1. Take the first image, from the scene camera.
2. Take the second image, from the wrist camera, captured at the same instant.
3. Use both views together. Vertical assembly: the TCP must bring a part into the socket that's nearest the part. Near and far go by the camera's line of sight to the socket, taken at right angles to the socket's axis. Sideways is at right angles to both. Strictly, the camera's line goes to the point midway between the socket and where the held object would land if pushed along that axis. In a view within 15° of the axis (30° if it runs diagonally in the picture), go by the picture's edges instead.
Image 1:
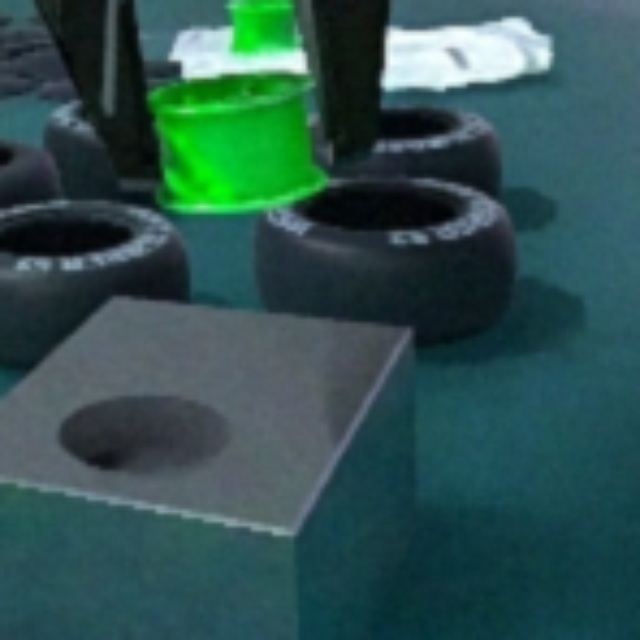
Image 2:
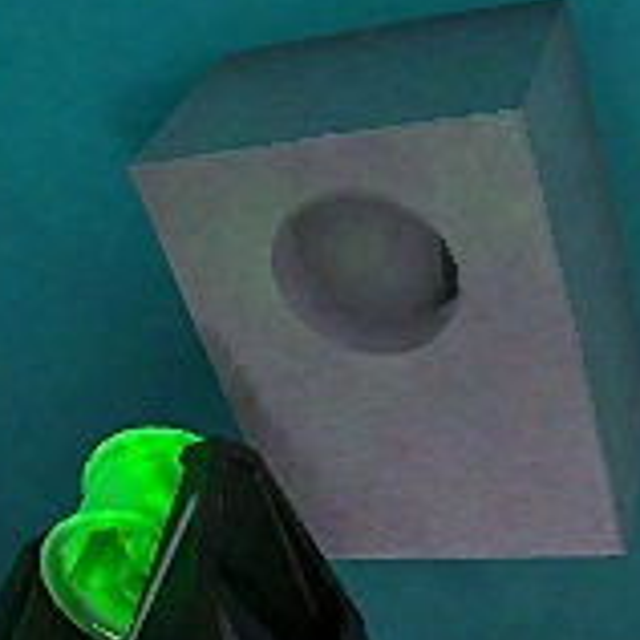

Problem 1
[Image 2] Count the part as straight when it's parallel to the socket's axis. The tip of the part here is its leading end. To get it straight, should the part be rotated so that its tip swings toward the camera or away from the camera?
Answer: Toward the camera
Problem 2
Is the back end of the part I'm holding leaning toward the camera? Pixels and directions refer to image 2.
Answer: Yes.
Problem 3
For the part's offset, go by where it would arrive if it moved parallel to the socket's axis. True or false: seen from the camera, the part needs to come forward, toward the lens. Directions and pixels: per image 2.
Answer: True
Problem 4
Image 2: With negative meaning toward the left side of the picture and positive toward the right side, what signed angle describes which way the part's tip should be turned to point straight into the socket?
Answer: +4°
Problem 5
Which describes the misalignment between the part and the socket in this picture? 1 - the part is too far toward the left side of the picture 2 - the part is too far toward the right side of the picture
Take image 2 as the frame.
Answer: 1
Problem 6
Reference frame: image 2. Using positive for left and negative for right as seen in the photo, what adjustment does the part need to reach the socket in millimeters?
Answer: -5.7 mm
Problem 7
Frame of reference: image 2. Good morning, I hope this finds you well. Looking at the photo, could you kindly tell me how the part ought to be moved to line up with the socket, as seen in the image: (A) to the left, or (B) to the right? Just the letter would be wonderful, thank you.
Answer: B
